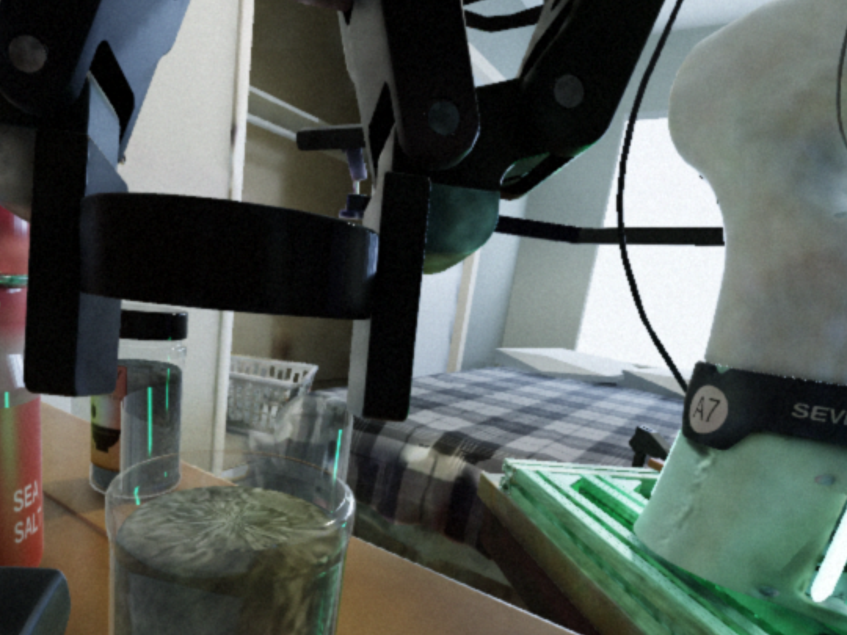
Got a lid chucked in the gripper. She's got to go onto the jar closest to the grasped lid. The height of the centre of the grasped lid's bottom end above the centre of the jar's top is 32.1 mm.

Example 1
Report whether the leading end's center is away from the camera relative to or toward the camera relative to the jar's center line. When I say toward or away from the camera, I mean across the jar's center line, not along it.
toward
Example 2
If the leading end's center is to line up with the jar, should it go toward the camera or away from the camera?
away
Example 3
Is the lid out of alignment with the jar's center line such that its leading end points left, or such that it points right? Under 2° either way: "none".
none
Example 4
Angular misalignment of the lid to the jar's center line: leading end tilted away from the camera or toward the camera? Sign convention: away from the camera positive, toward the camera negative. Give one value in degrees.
-1
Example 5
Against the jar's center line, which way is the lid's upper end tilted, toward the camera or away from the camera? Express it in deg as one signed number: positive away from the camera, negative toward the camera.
1
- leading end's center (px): (234, 304)
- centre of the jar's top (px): (236, 482)
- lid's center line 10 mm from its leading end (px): (237, 239)
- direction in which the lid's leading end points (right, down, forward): [-0.10, 0.97, 0.23]
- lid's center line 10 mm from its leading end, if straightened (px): (238, 239)
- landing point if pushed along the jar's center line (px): (223, 490)
